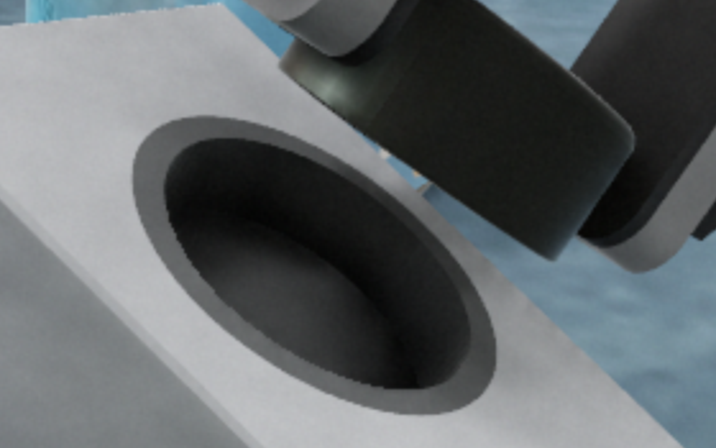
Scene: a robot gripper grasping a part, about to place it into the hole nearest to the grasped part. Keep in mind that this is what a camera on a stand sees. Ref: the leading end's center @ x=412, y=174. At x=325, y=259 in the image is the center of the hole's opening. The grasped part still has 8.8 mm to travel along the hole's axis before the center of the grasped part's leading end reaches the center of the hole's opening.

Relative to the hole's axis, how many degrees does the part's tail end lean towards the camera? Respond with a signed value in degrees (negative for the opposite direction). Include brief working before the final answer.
If it were straight, the part would be seen about 65° from end-on
It's seen about 89° from end-on
Its tail end leans 89 - 65 = 24° farther from the camera, so its leading end points closer to the camera
So: -24
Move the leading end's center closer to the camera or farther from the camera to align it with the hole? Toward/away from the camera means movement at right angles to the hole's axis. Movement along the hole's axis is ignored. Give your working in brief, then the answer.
Leading end at x=412, y=174, hole at x=325, y=259
Gap along the axis ≈ 8.8 mm
Pushed straight in, it lands at x=360, y=244
Its miss has a component of 32.8 px farther from the camera
Scale that way ≈ 5.4 px/mm
Offset = 32.8 / 5.4 = 6.1 mm
So: Closer
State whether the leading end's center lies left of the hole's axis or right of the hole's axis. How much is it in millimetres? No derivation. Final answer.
Right, 1.7 mm
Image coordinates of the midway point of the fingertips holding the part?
x=484, y=69
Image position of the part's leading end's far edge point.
x=412, y=171
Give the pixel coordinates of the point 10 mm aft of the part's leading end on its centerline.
x=479, y=81
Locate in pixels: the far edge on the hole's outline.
x=372, y=196
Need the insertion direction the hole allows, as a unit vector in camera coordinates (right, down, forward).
[-0.58, 0.65, 0.49]
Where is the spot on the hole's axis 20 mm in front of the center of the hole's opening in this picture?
x=450, y=86
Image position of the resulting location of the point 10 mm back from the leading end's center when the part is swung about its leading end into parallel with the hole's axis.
x=475, y=88
